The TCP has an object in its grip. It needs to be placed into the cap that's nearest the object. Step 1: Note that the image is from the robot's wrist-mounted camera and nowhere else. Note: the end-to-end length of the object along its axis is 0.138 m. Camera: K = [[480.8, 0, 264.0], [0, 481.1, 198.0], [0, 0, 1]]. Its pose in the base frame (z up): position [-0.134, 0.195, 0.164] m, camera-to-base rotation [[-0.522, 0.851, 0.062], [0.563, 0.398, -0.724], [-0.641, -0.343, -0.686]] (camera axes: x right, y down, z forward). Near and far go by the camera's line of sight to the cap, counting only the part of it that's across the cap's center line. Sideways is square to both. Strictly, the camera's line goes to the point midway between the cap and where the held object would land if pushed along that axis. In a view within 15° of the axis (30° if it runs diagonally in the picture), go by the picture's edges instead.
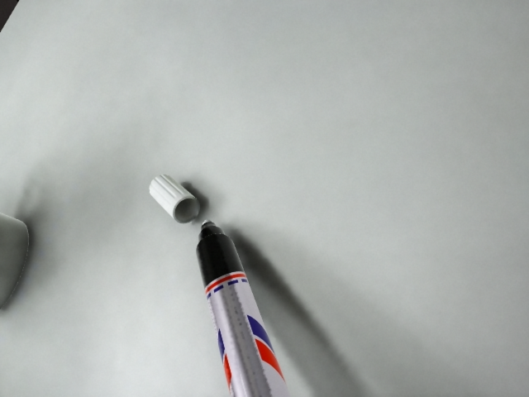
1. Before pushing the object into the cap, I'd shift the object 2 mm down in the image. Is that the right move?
Not yet. Tilt the object's back end 16° up in the image and 10° farther from the camera, pivoting on its leading end. Then make that move, and push it straight in.

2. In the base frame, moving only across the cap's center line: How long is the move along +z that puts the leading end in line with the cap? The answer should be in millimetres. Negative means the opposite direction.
+1

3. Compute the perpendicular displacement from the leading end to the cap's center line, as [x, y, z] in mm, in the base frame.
[2.0, 0.0, 1.3]

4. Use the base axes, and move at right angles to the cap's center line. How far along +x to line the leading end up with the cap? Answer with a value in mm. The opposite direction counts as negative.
+2

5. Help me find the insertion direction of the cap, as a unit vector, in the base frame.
[0.00, -1.00, 0.00]

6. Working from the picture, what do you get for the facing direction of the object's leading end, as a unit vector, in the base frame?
[-0.22, -0.95, -0.24]

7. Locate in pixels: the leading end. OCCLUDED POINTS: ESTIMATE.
x=206, y=221

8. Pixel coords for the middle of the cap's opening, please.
x=186, y=210

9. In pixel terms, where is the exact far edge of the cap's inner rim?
x=194, y=217

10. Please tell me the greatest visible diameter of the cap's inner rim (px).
26

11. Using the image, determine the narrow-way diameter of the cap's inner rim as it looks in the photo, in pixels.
21

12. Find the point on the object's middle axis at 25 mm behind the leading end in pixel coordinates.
x=217, y=255

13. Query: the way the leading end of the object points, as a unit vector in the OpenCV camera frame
[-0.26, -0.48, 0.84]

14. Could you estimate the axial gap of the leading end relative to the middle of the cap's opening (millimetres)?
14

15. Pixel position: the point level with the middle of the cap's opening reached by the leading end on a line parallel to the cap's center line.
x=191, y=207
